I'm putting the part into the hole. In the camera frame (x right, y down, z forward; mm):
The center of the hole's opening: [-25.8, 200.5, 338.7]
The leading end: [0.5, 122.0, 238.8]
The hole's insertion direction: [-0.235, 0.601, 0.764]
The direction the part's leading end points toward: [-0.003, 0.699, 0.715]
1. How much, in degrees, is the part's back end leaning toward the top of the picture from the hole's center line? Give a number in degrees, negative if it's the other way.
+6
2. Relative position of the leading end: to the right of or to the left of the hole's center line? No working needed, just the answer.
left
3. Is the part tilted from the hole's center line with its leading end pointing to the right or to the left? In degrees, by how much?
right, 13 deg
